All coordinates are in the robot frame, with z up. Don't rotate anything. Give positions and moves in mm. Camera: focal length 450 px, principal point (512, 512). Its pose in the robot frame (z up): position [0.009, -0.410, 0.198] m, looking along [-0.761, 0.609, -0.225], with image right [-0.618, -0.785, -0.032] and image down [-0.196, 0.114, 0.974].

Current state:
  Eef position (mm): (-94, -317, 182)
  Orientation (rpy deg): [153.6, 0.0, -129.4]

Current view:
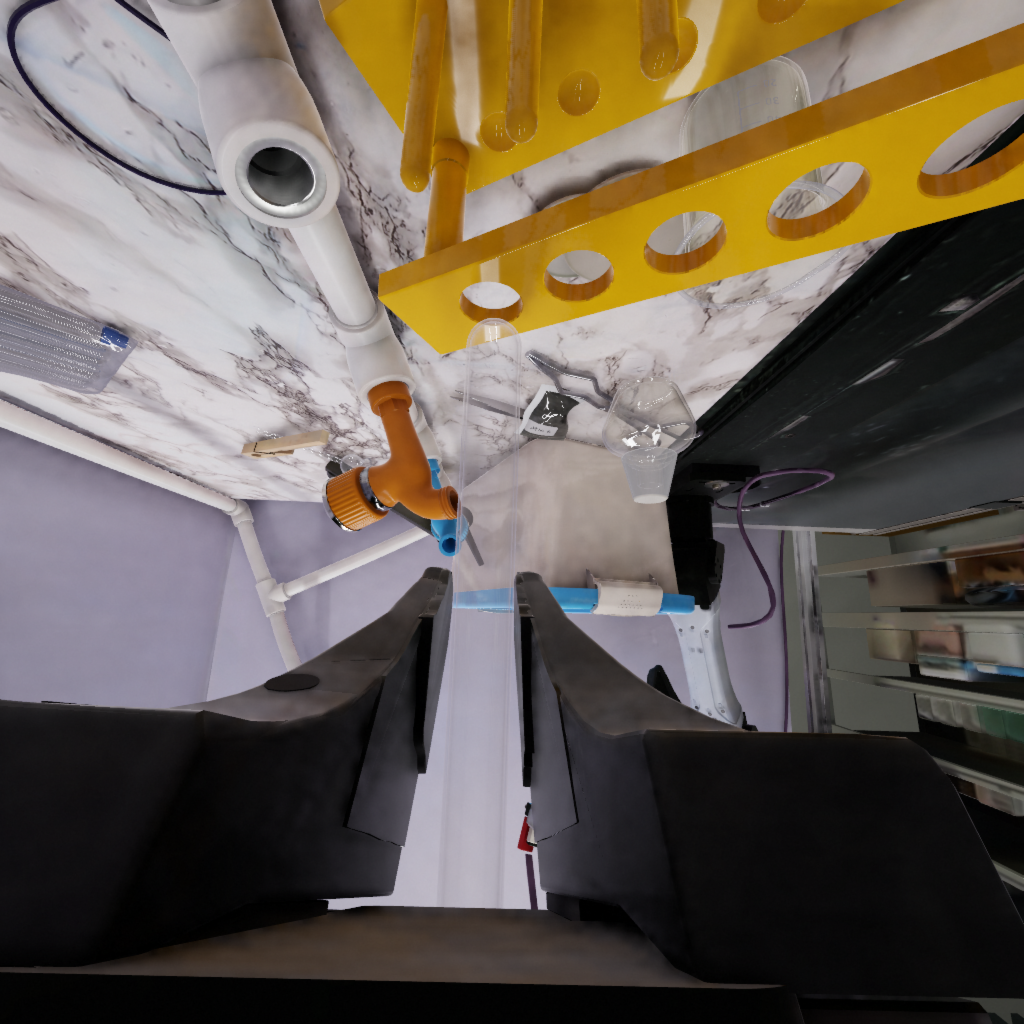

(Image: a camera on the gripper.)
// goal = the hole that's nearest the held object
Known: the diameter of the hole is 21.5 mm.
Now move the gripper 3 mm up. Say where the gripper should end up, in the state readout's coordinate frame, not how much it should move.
(-94, -317, 185)

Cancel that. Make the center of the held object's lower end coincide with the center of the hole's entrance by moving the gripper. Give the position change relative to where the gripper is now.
(3, -1, -5)
